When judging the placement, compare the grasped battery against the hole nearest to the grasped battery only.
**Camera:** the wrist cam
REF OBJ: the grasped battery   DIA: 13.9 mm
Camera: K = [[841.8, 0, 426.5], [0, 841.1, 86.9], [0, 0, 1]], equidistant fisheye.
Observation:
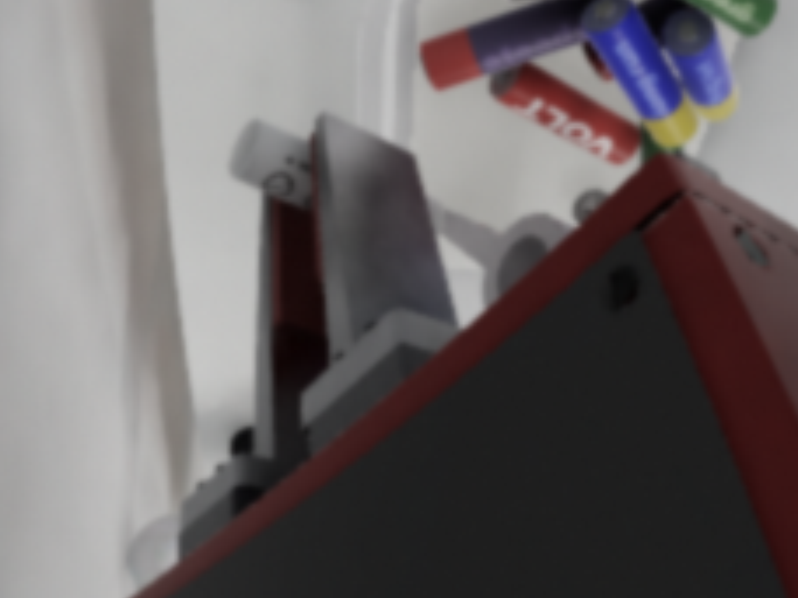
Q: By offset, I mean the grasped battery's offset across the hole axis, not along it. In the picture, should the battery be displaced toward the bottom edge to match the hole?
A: Yes
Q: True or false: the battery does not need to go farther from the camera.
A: False
